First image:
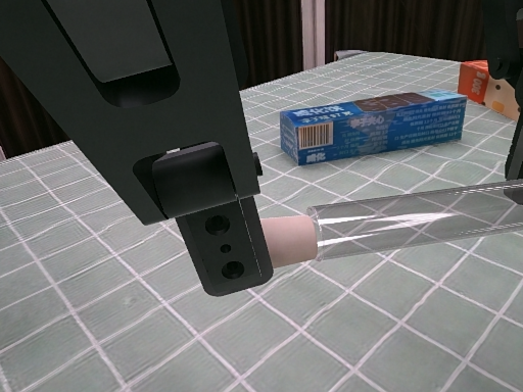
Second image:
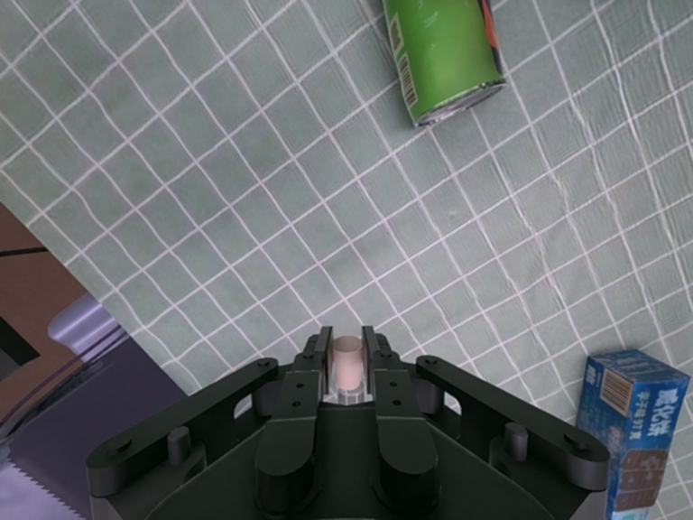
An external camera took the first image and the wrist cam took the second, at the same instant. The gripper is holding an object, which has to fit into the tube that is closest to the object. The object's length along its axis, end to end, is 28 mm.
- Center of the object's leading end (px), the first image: [311, 236]
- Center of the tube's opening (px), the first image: [312, 234]
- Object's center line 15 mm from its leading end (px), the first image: [269, 243]
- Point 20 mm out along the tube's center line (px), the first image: [256, 242]
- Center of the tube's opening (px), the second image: [351, 382]
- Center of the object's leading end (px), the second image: [348, 381]
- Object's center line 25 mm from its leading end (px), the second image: [347, 347]
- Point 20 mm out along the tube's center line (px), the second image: [350, 355]
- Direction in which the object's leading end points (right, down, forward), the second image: [0.02, 0.97, 0.25]
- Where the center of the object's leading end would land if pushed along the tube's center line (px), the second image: [348, 383]
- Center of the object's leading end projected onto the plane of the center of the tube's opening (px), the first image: [314, 236]
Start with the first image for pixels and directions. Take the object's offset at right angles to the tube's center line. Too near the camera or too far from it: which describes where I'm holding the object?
Too near the camera.
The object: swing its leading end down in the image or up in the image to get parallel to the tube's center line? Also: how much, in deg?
Down, 1°
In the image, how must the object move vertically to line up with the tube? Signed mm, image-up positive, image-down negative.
+0.9 mm
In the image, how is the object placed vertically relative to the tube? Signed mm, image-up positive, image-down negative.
-0.9 mm
